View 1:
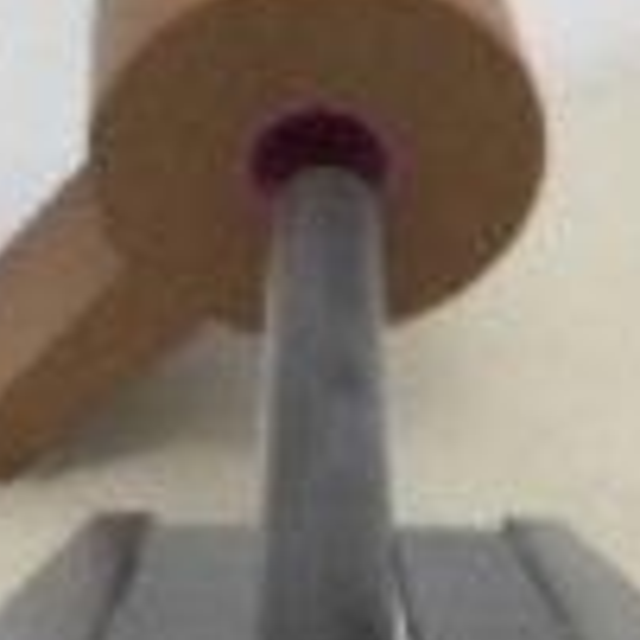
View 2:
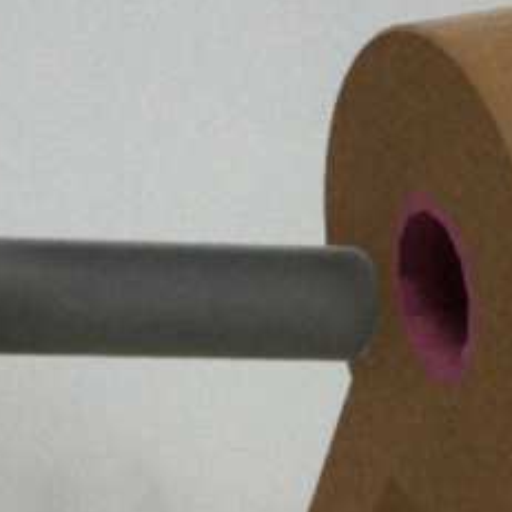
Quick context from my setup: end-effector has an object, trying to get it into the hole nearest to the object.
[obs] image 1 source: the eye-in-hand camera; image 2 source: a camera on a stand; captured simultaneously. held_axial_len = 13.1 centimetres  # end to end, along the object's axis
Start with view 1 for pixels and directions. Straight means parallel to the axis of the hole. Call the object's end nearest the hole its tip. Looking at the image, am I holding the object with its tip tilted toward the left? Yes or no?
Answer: No
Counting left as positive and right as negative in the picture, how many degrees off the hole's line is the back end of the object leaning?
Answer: 3°
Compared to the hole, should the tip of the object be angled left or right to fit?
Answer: Left.
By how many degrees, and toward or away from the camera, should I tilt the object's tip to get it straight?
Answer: 11 degrees, toward the camera.
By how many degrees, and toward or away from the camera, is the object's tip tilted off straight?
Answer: 11 degrees, away from the camera.
